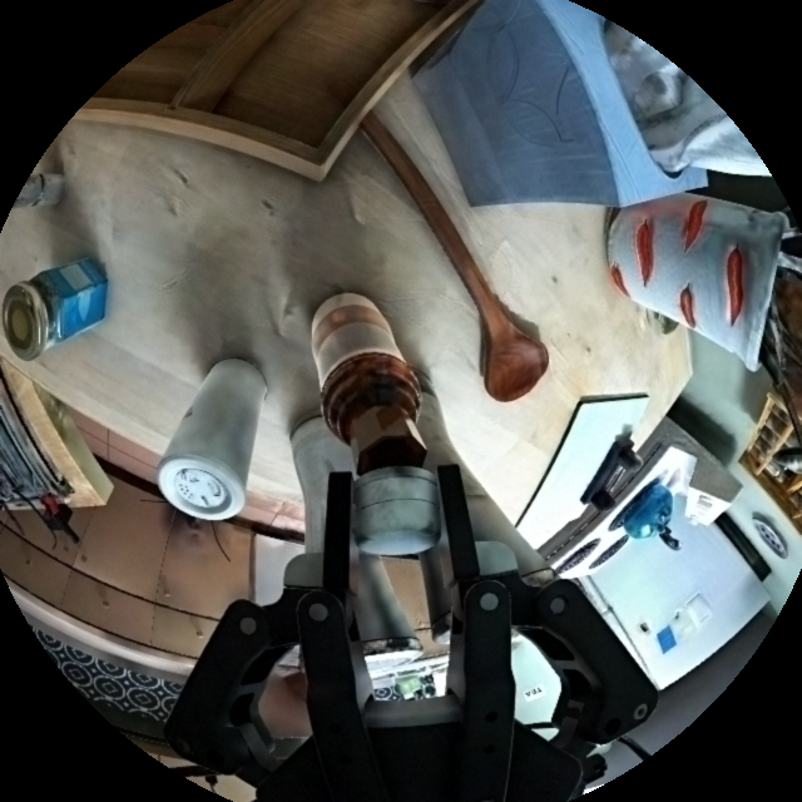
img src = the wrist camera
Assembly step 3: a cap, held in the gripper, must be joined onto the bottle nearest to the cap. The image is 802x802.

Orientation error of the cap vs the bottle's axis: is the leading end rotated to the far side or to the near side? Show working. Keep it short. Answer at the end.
If it were straight, the cap would be seen about 51° from end-on
It's seen about 63° from end-on
Its tail end leans 63 - 51 = 12° to the far side, so its leading end points to the near side
Answer: near side
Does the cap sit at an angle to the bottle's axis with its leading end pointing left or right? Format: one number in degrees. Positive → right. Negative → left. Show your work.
Leading end at (395, 487)
20 mm back along its center line: (398, 544)
If it were straight, that would be at (411, 536)
The difference has a component of 15.1 px left
At about 3.33 px/mm, that's 15.1 / 3.33 = 4.5 mm
Its tail end leans asin(4.5 / 20) = 13° that way, so its leading end points right
Answer: 13
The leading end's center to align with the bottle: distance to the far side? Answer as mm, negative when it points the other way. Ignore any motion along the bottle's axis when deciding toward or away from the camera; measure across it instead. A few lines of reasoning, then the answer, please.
Leading end at (395, 487), bottle at (392, 462)
Gap along the axis ≈ 3.9 mm
Pushed straight on, it lands at (392, 479)
Its miss has a component of 16.2 px to the far side
Scale that way ≈ 1.99 px/mm
Offset = 16.2 / 1.99 = 8.1 mm
Answer: -8.1
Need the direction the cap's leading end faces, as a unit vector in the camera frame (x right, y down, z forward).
[-0.06, -0.72, 0.69]
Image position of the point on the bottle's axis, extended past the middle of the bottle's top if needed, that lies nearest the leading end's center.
(395, 470)
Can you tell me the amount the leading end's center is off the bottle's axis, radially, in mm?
8.3 mm
